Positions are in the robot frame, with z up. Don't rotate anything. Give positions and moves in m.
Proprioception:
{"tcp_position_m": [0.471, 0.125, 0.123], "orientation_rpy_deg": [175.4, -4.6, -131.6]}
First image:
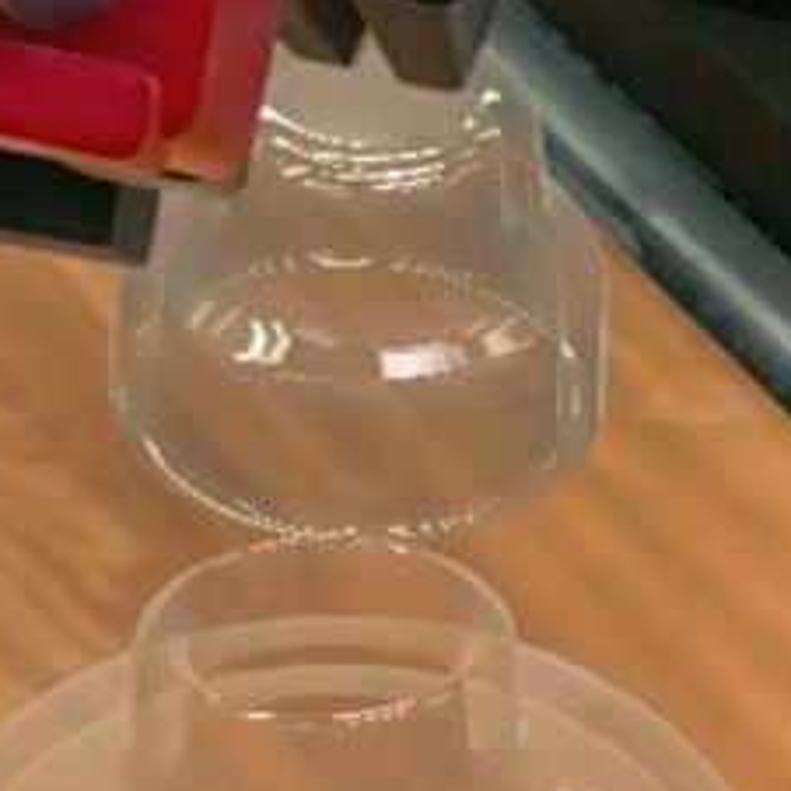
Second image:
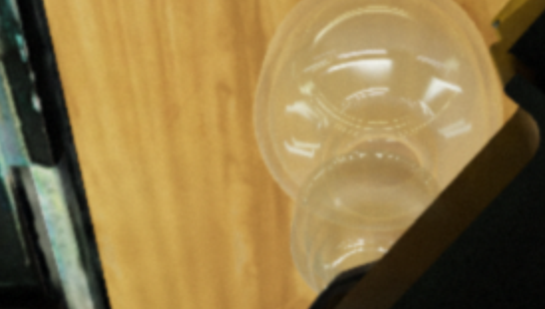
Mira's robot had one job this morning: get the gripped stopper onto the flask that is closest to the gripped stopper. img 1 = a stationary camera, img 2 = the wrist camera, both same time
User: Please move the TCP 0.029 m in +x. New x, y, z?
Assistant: [0.500, 0.125, 0.123]

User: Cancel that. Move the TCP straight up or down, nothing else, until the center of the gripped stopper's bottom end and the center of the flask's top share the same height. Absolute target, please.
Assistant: [0.471, 0.125, 0.102]
